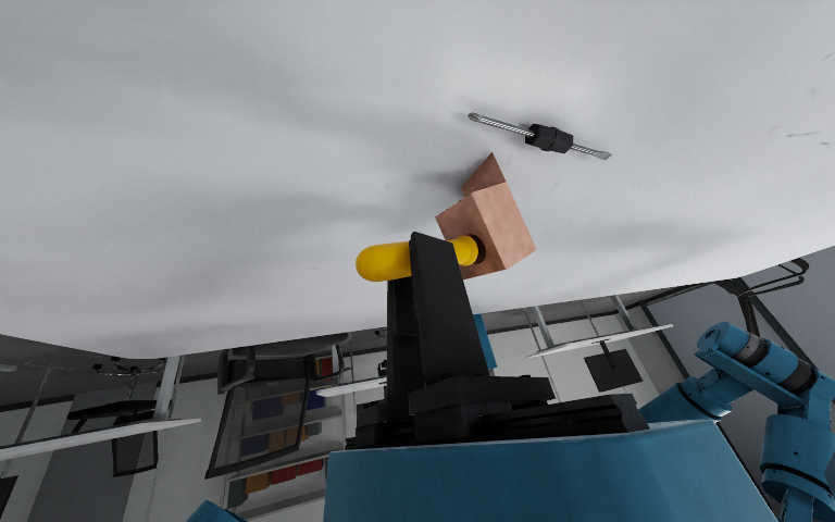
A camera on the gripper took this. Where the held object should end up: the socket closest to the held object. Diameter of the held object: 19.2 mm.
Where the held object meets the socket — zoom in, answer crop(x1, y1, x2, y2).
crop(320, 210, 480, 370)
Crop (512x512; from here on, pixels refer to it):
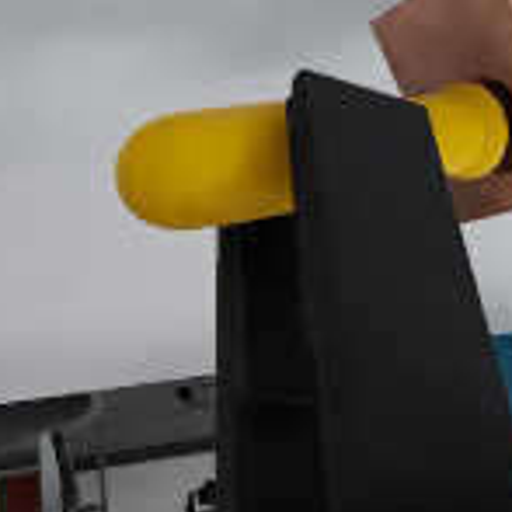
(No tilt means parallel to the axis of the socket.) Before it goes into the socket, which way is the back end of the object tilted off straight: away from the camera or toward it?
The back end is tilted 8° toward the camera.
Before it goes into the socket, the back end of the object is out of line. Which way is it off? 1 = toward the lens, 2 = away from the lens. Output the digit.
1
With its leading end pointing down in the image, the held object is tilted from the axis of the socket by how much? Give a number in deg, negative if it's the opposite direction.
12
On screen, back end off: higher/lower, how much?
Higher, 12°
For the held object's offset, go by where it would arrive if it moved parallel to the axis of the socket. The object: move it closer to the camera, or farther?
Closer
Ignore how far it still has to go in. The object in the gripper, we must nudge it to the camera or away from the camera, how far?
To the camera, 2 mm.
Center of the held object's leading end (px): (470, 129)
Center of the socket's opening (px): (490, 125)
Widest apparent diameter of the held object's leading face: 96 px
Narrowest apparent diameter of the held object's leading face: 75 px
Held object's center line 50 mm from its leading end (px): (271, 158)
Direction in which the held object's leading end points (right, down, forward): [0.76, -0.12, 0.64]
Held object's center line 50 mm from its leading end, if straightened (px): (274, 227)
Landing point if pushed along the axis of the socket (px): (481, 124)
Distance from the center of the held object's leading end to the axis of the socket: 2 mm
